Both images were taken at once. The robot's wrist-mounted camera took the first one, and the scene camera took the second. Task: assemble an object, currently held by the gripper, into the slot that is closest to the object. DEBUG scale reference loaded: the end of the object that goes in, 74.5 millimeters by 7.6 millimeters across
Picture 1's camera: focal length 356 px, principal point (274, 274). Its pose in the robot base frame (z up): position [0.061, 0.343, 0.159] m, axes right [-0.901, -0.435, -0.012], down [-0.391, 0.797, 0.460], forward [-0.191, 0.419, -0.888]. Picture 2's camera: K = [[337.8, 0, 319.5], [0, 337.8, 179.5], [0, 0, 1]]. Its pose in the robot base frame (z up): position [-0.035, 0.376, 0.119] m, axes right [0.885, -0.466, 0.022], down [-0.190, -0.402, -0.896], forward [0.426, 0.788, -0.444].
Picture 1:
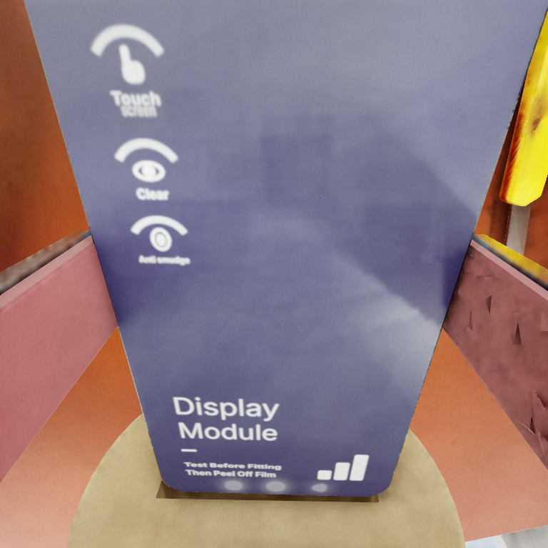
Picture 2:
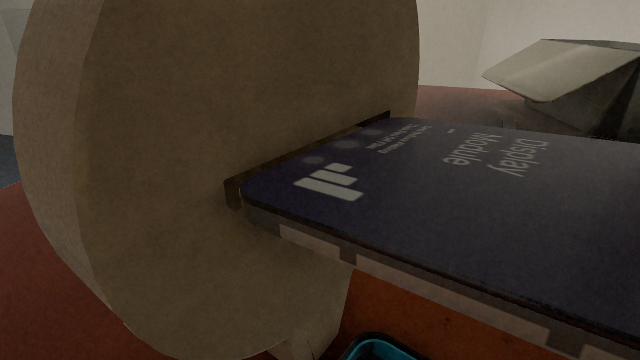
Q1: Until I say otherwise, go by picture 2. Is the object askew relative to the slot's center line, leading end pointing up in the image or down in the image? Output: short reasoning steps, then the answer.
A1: Leading end at (331, 153)
50 mm back along its center line: (540, 196)
If it were straight, that would be at (535, 212)
The difference has a component of 17.1 px up in the image
At about 5.1 px/mm, that's 17.1 / 5.1 = 3.4 mm
Its rear end leans asin(3.4 / 50) = 4° that way, so its leading end points down in the image
=> down
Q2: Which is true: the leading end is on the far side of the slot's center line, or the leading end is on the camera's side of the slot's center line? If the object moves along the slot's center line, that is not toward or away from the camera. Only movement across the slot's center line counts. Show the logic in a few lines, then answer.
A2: Picture 2: leading end at (331, 153), slot at (330, 148)
Picture 1: leading end at (274, 484), slot at (267, 488)
Let g be the gap along the axis, d the offset away from picture 2's camera, and s the offset downward in picture 2
s ≈ 1.1 mm
In picture 2 it looks 0.6 mm out along the axis: 0.85 g + 0.53 d = 0.6
In picture 1 it looks 2.6 mm across the axis (right is positive): -0.89 d + 0.46 s = 2.6
Solving: g = 2.2 mm, d = -2.4 mm
=> camera's side
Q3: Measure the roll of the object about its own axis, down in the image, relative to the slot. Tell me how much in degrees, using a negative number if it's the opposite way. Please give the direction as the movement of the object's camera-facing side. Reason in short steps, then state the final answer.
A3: Across its leading end, its midline runs from (331, 140) to (331, 164)
Matched to the slot, that would run from (331, 140) to (331, 164)
So it's rolled about 0°
=> 0
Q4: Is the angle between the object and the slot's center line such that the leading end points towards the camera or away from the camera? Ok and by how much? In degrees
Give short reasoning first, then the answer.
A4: If it were straight, the object would be seen about 59° from end-on
It's seen about 56° from end-on
Its rear end leans 59 - 56 = 3° towards the camera, so its leading end points away from the camera
=> away, 3 degrees
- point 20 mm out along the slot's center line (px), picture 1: (267, 450)
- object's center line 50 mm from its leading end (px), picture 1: (276, 384)
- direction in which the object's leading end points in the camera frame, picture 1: [-0.01, 0.85, 0.53]
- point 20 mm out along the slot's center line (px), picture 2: (394, 166)
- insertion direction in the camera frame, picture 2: [-0.80, -0.28, 0.53]
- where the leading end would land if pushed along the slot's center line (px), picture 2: (325, 151)
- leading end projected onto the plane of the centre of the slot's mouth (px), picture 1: (274, 488)
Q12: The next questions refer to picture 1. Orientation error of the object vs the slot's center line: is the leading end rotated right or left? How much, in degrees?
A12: 0 degrees
